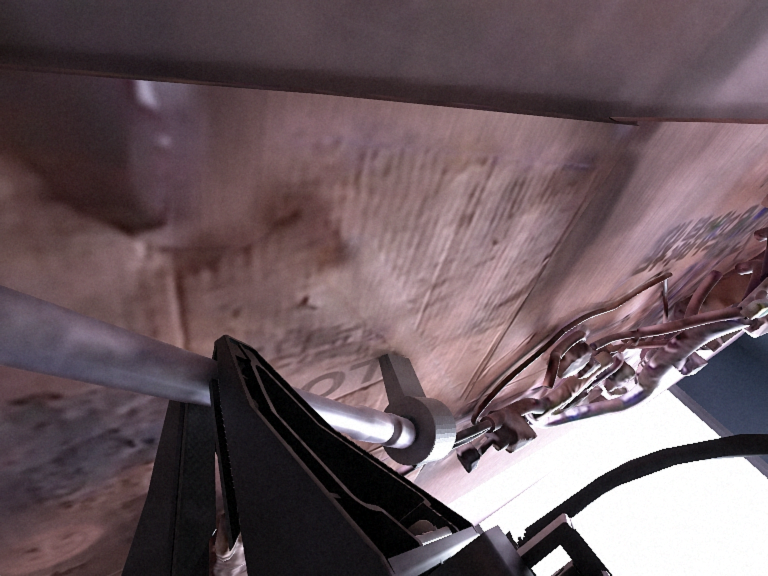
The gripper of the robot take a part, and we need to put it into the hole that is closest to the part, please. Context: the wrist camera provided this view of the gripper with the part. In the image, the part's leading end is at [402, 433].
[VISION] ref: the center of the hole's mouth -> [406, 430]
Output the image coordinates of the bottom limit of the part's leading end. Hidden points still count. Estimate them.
[403, 448]

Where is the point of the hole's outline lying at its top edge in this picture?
[405, 414]

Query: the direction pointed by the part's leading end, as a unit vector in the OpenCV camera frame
[0.34, 0.39, 0.86]

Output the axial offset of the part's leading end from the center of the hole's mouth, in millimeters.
3.3

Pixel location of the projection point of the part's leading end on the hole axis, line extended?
[403, 430]

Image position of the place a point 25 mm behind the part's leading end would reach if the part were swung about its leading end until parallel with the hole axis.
[380, 434]

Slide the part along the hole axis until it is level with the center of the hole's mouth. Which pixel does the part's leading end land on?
[405, 433]

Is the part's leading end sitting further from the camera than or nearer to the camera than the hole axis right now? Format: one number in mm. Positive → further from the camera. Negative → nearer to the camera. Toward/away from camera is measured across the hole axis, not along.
1.0

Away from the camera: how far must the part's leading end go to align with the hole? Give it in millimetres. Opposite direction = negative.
-1.0

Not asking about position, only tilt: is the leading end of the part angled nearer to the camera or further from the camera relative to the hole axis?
further

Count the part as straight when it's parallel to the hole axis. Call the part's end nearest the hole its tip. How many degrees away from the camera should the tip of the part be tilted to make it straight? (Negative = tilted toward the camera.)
-13°

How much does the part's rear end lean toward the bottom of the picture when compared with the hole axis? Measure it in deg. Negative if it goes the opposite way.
-6

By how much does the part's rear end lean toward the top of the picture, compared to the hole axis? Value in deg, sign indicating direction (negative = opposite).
6
